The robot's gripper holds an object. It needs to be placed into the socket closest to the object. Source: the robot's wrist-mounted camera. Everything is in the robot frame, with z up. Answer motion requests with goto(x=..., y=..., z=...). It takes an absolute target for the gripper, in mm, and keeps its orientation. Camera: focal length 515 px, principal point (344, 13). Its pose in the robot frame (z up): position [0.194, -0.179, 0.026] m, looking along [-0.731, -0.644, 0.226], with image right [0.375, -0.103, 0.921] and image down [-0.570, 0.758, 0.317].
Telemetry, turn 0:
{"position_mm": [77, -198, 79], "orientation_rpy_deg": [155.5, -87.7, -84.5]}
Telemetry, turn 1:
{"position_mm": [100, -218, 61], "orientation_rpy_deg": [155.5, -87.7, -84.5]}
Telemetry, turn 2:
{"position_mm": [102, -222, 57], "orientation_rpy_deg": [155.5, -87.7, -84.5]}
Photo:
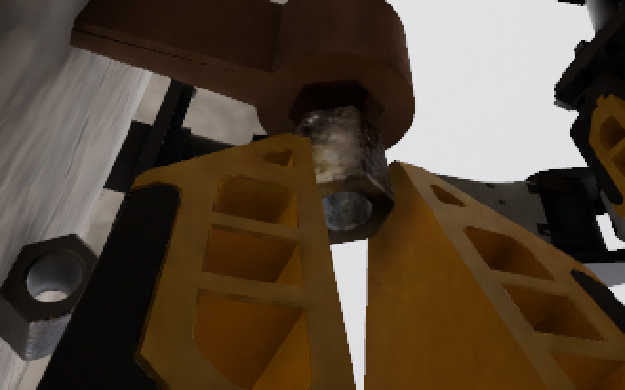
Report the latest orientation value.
[155.5, -87.7, -84.5]
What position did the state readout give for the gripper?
[102, -222, 57]
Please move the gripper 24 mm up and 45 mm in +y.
goto(x=102, y=-177, z=81)
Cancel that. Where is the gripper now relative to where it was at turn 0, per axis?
[25, -24, -22]
